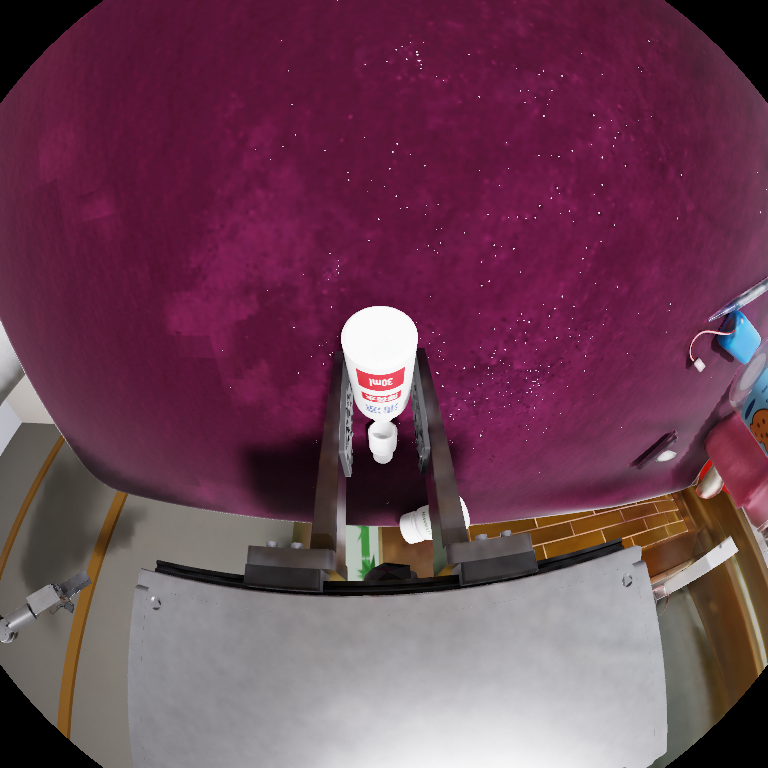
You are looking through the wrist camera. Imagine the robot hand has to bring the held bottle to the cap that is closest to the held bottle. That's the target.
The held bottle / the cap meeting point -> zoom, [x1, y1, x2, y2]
[280, 320, 430, 470]
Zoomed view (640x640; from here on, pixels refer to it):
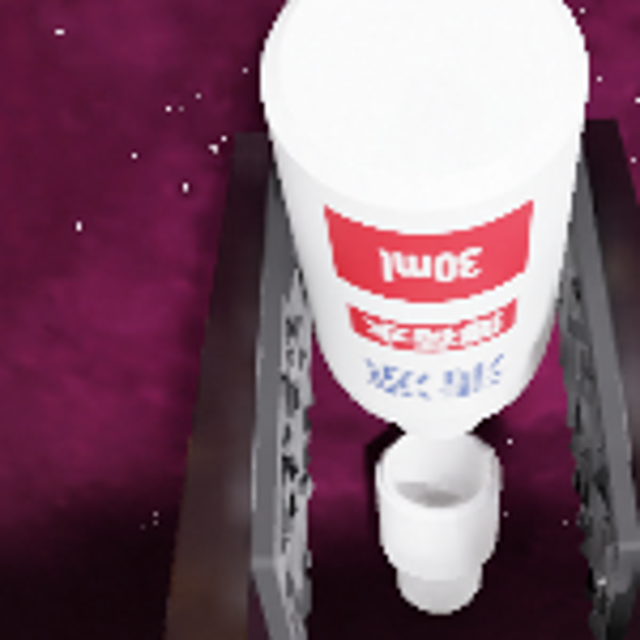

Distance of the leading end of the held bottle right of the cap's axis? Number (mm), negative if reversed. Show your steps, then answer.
Leading end at (437, 391), cap at (438, 468)
Gap along the axis ≈ 19.8 mm
Pushed straight in, it lands at (437, 486)
Its miss has a component of 0.9 px left
Scale that way ≈ 6.8 px/mm
Offset = 0.9 / 6.8 = 0.1 mm
Answer: -0.1

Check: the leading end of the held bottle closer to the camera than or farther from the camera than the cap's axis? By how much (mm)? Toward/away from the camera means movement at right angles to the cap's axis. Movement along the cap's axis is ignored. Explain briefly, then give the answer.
Leading end at (437, 391), cap at (438, 468)
Gap along the axis ≈ 19.8 mm
Pushed straight in, it lands at (437, 486)
Its miss has a component of 17.5 px closer to the camera
Scale that way ≈ 5.11 px/mm
Offset = 17.5 / 5.11 = 3.4 mm
Answer: 3.4 mm closer

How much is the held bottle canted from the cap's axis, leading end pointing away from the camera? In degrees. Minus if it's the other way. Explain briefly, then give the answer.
If it were straight, the held bottle would be seen about 45° from end-on
It's seen about 21° from end-on
Its rear end leans 45 - 21 = 24° closer to the camera, so its leading end points farther from the camera
Answer: +24

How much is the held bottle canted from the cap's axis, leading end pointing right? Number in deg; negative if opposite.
+1
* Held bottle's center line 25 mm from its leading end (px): (434, 317)
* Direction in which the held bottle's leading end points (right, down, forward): [0.01, 0.44, 0.90]
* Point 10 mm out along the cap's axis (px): (438, 422)
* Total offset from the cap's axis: 3.4 mm
